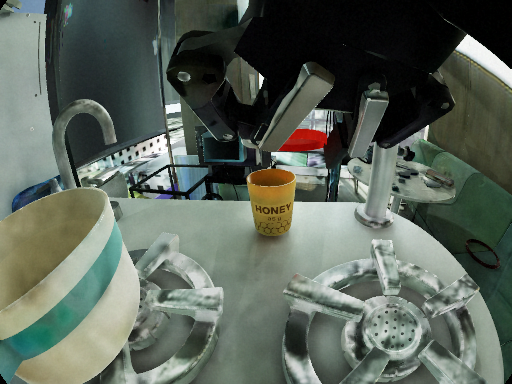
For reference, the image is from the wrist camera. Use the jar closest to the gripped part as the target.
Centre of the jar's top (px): [271, 176]
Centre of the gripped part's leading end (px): [297, 145]
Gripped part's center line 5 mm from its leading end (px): [296, 140]
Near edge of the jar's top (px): [269, 187]
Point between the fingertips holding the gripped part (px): [296, 157]
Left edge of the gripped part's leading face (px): [266, 146]
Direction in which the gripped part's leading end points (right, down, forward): [0.02, 1.00, 0.00]
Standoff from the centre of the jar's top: 30.0 mm
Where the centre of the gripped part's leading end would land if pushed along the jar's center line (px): [296, 180]
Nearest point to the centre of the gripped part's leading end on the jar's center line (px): [270, 144]
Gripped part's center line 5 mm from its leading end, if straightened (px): [297, 139]
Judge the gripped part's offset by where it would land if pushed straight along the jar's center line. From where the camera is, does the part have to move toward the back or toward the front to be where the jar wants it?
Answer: back
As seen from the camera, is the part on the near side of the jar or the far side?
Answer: near
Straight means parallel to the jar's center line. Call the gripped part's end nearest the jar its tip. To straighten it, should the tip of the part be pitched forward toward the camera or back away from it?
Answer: The tip should be pitched back away from the camera.
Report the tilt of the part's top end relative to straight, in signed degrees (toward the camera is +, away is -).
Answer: -25°
